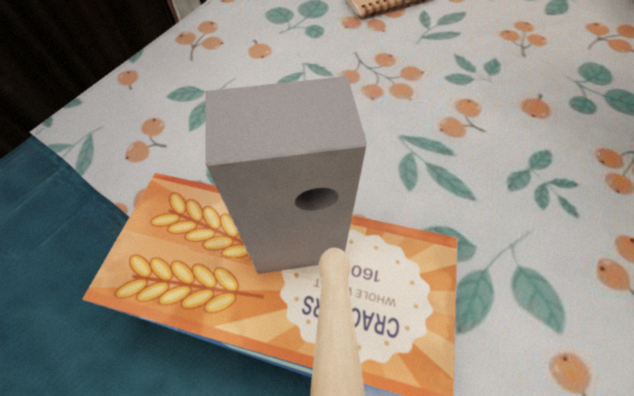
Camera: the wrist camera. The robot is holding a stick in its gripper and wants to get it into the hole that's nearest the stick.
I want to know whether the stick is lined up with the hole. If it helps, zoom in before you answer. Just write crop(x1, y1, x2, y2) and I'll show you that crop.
crop(180, 130, 440, 390)
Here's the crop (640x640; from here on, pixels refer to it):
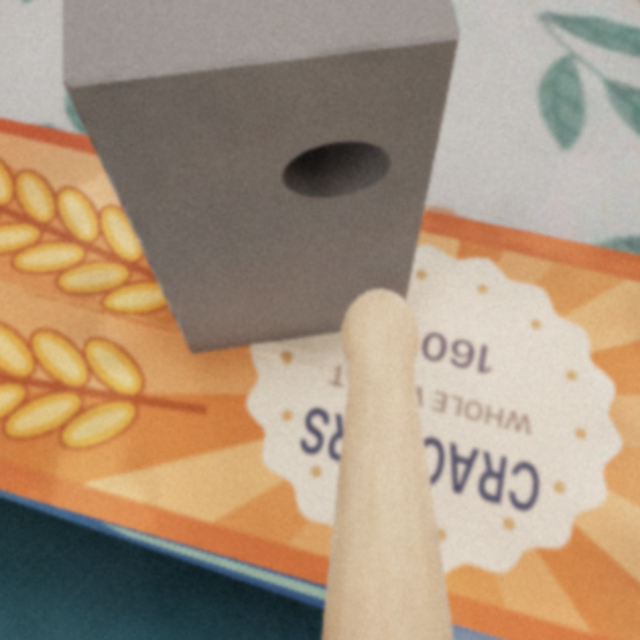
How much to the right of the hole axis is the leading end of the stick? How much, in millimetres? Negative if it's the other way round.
2.9
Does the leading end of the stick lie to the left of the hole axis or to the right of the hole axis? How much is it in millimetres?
2.9 mm right
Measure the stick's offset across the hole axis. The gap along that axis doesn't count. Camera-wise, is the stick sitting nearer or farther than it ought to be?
farther
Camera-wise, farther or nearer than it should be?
Farther
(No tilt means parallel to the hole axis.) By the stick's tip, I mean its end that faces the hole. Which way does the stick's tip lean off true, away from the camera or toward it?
Away
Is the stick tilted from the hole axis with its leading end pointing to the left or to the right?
Right
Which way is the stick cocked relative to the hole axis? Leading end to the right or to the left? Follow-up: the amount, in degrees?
7.9° right
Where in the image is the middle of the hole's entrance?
(336, 171)
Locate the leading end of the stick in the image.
(379, 295)
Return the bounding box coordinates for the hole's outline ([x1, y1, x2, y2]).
[282, 141, 390, 197]
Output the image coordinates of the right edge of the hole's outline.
(390, 161)
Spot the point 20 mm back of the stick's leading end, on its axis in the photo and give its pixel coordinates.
(382, 420)
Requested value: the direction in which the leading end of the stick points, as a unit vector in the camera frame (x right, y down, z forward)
[0.02, -0.70, 0.71]
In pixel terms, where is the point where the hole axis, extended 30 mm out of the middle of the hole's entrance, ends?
(371, 364)
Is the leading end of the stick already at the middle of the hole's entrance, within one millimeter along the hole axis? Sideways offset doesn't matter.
No
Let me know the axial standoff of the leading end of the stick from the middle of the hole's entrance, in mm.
18.5
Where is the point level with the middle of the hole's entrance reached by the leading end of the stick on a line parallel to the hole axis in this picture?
(358, 185)
